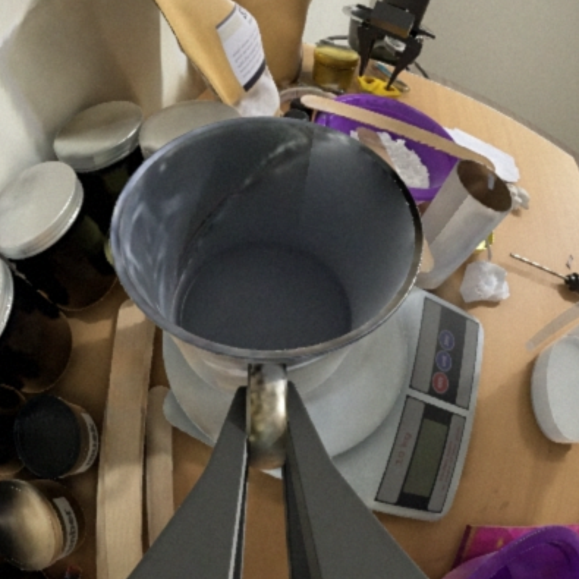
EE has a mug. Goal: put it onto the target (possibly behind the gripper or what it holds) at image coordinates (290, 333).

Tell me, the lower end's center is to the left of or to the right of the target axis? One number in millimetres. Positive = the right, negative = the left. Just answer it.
-16.6
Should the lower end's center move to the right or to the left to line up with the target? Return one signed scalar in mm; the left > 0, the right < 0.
-16.6
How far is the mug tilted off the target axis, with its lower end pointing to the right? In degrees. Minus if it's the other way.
2
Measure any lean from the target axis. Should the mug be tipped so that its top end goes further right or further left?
right
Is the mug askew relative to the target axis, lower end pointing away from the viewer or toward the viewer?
Toward
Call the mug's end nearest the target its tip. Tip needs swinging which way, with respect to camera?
Away from the camera.
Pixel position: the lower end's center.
[264, 316]
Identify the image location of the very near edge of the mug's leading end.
[242, 396]
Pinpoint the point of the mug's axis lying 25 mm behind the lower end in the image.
[264, 294]
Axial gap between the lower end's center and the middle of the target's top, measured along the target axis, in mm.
Unclear at this size: probably 11 to 32 mm. A closer look would settle it.
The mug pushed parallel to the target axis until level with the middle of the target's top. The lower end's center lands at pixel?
[262, 332]
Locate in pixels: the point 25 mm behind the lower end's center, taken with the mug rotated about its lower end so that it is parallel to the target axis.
[266, 296]
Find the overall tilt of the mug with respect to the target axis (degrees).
3
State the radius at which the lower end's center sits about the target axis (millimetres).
16.9
